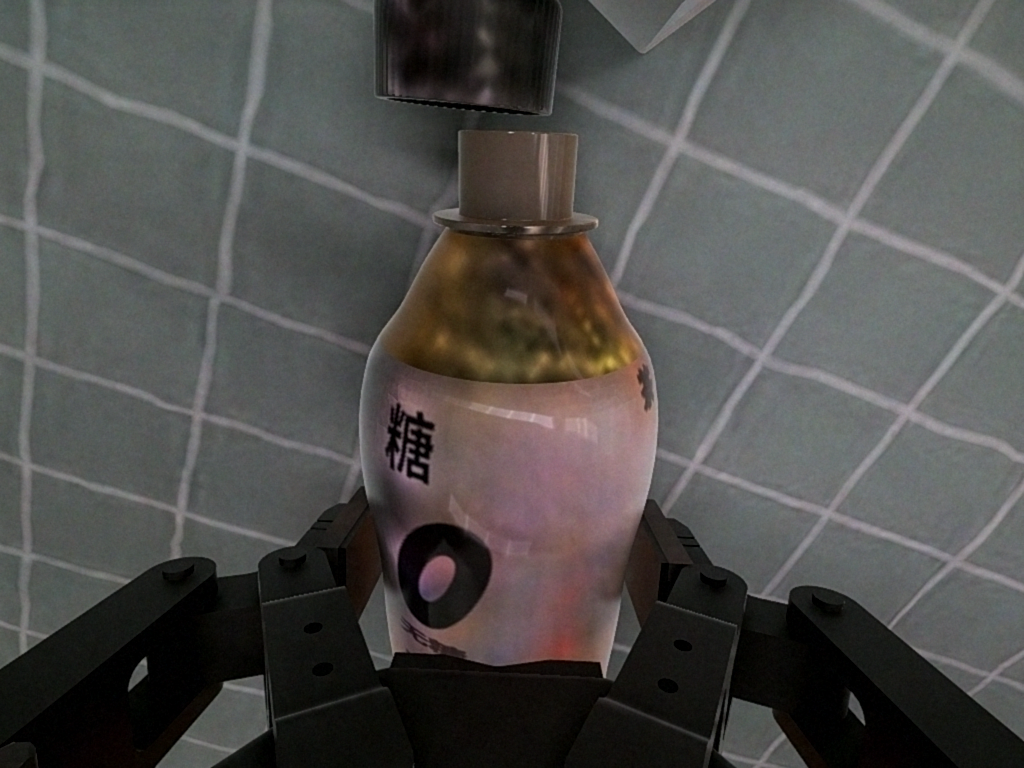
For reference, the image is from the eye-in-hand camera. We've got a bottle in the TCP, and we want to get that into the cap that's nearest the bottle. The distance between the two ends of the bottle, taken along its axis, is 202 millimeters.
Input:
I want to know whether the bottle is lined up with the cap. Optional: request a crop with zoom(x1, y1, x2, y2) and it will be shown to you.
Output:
zoom(280, 20, 710, 450)
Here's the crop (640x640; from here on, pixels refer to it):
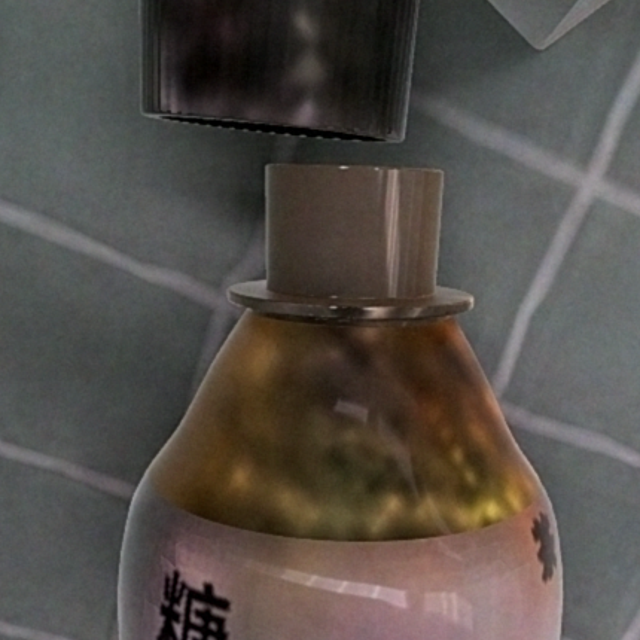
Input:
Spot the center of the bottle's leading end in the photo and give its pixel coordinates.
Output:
(354, 167)
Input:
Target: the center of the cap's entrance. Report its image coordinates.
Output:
(274, 128)
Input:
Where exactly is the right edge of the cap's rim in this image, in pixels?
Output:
(387, 139)
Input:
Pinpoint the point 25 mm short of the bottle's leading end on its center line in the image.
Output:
(349, 369)
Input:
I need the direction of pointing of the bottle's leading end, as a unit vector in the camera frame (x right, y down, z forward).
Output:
[0.03, -0.92, -0.39]
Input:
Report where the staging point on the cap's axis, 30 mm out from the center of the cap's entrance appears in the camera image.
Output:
(263, 373)
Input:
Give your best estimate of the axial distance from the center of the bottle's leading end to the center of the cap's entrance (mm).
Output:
3.4
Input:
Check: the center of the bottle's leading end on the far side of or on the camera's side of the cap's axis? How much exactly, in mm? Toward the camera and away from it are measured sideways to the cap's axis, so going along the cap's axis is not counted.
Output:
Can't tell exactly from this view: probably between 4.0 mm to the camera's side and 9.0 mm to the far side. A closer look or another angle would help.
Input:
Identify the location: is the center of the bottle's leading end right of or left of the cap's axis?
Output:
right
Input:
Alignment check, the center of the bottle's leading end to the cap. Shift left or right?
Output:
left
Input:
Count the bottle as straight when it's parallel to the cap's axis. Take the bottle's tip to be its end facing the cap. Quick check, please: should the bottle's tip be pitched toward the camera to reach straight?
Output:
Yes
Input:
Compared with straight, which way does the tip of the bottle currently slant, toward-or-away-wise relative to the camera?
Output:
Away from the camera
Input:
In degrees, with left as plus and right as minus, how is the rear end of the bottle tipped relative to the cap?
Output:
-3°
